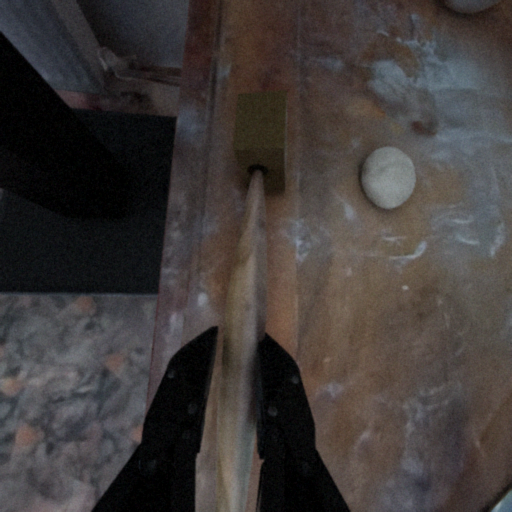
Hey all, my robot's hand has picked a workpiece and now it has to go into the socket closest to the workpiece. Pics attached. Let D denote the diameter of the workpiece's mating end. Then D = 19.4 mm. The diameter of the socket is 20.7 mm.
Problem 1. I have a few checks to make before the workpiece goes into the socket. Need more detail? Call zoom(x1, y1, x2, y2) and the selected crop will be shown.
zoom(210, 150, 310, 250)
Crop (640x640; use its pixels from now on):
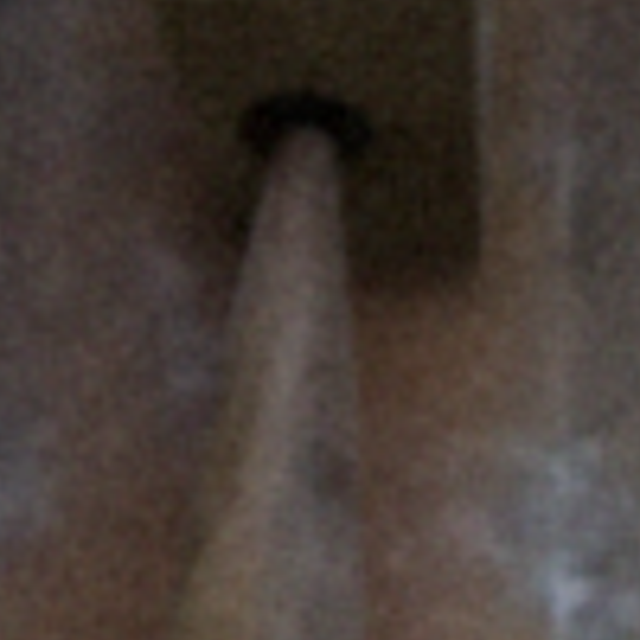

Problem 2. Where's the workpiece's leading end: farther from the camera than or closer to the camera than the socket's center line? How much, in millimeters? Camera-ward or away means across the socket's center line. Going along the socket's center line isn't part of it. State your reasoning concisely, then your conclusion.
Leading end at (305, 136), socket at (306, 134)
Gap along the axis ≈ 2.0 mm
Pushed straight in, it lands at (306, 124)
Its miss has a component of 10.3 px closer to the camera
Scale that way ≈ 3.95 px/mm
Offset = 10.3 / 3.95 = 2.6 mm
=> Closer, 2.6 mm

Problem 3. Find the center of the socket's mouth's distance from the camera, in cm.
21.4 cm
